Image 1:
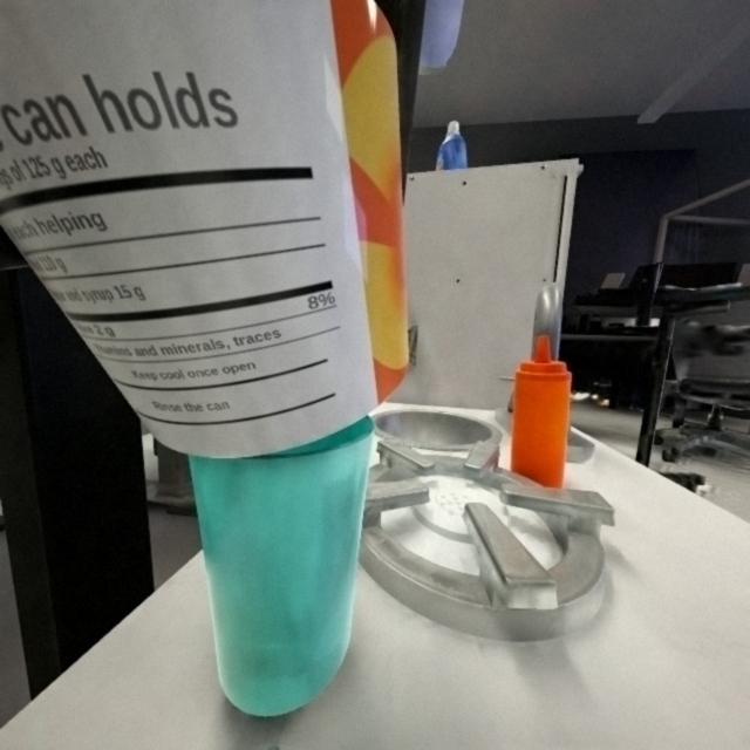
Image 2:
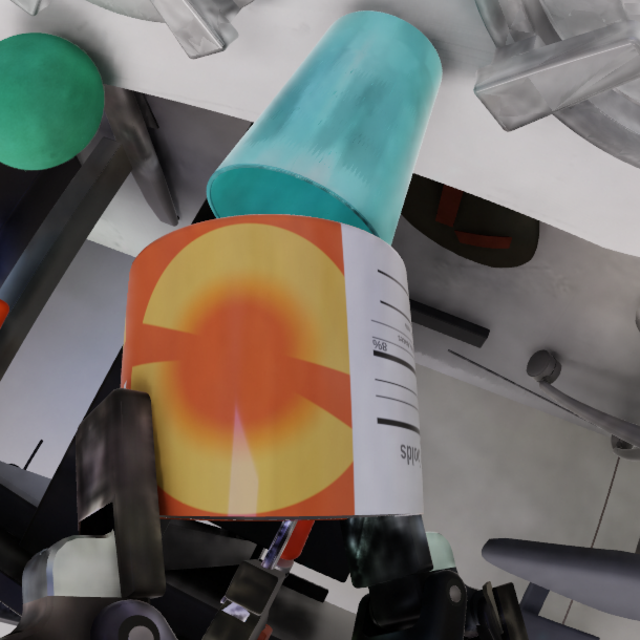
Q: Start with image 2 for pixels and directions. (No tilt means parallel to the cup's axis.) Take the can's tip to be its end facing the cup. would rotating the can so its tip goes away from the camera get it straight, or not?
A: no

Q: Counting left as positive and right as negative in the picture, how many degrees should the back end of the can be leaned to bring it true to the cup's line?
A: 25°

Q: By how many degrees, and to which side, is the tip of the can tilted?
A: 25° to the left

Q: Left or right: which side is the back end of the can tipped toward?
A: Right

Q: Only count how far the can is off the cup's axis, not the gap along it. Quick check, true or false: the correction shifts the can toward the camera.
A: False
